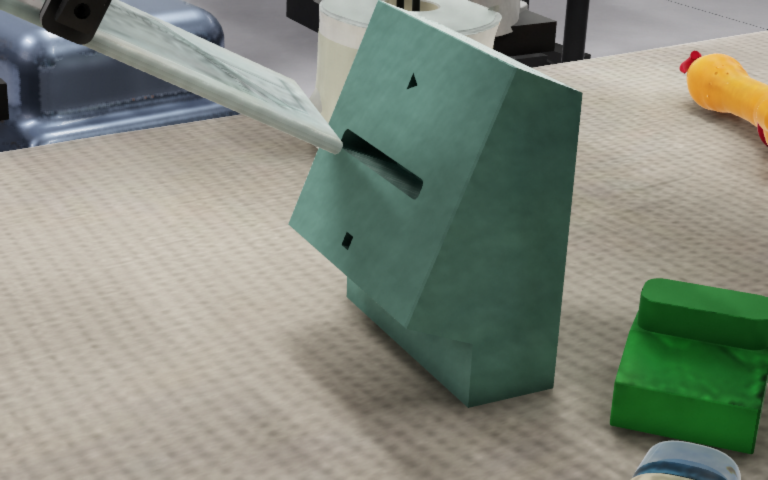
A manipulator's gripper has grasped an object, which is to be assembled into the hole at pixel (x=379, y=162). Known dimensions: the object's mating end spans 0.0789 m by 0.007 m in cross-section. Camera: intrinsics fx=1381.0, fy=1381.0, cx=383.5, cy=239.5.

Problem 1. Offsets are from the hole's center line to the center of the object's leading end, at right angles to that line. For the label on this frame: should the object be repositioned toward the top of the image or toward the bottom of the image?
Bottom
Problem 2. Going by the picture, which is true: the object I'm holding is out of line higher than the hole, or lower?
higher
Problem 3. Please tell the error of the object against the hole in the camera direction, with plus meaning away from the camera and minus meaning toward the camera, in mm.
+23 mm
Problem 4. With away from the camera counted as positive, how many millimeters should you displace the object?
-23 mm
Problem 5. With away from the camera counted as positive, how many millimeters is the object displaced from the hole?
23 mm
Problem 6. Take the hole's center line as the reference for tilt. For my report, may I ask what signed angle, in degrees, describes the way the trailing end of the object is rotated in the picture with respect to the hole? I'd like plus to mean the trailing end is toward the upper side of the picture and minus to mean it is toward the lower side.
+6°
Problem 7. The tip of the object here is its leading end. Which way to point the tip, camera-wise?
Away from the camera.
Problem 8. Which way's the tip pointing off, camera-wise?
Toward the camera.
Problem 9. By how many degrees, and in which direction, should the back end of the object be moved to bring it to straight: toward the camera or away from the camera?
2°, toward the camera
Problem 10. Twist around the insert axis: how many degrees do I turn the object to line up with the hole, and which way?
8°, counterclockwise
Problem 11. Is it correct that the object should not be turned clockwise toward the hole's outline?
Yes
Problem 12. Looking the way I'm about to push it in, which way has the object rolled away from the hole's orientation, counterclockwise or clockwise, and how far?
Clockwise, 8°.
